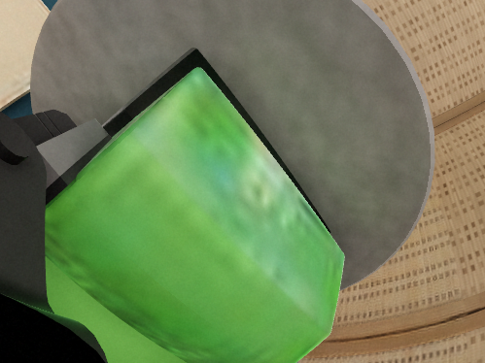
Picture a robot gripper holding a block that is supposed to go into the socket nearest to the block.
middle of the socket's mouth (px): (190, 190)
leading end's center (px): (200, 208)
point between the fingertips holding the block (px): (163, 247)
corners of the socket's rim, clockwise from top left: (77, 148), (194, 45), (332, 233), (187, 264)
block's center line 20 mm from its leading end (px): (166, 264)
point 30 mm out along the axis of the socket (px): (140, 269)
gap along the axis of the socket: 5.0 mm
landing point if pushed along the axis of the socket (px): (206, 197)
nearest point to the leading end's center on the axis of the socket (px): (183, 201)
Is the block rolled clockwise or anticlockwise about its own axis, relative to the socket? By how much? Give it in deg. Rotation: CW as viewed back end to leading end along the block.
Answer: 1° anticlockwise
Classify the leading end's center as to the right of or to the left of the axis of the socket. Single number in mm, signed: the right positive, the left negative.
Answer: 5.1
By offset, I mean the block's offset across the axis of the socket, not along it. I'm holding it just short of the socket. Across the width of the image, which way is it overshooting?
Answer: To the right.
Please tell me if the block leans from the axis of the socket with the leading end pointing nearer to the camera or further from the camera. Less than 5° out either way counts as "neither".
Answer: neither
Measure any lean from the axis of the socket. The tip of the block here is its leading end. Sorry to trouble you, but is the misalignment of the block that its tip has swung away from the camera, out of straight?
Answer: No
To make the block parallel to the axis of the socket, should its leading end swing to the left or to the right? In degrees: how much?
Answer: 1° left
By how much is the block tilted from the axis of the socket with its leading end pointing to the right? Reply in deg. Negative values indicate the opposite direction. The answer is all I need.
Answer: 1
